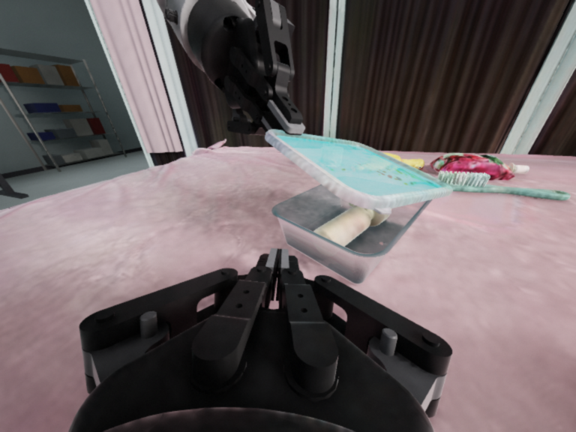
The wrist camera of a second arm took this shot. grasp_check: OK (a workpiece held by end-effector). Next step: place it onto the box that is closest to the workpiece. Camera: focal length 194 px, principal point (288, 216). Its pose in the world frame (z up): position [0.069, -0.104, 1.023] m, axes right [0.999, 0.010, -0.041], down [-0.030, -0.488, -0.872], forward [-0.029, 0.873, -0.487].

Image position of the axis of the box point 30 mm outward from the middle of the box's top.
(358, 172)

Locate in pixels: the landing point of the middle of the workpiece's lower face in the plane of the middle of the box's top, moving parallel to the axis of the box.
(355, 205)

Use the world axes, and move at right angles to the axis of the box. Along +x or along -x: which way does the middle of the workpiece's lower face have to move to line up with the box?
+x

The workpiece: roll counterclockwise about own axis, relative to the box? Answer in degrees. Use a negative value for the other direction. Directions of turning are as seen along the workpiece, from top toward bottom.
-8

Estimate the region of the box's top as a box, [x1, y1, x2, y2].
[271, 176, 432, 257]

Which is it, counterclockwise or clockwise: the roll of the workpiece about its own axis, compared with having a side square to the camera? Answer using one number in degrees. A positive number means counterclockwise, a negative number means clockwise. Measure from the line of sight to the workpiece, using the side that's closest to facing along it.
-29

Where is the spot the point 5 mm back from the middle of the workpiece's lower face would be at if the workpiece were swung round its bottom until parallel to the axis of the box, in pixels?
(361, 160)

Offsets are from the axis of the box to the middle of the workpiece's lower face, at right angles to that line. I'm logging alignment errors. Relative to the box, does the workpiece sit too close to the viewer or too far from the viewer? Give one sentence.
It sits too close to the viewer.

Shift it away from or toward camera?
Away

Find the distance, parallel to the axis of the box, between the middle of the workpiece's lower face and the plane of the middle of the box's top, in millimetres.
39.5 mm

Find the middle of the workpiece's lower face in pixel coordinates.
(360, 165)

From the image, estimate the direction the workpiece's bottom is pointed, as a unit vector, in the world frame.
[-0.31, 0.09, -0.95]

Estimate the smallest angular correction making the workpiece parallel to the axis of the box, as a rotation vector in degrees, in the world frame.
[-5, -18, 0]

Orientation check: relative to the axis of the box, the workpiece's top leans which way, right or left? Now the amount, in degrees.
19° right

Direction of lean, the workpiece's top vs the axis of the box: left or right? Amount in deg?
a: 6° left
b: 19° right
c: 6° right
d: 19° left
b

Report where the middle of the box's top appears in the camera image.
(354, 201)

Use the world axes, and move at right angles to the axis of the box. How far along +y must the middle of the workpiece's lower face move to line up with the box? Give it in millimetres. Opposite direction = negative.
10.7

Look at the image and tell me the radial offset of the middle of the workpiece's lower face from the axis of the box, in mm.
10.9
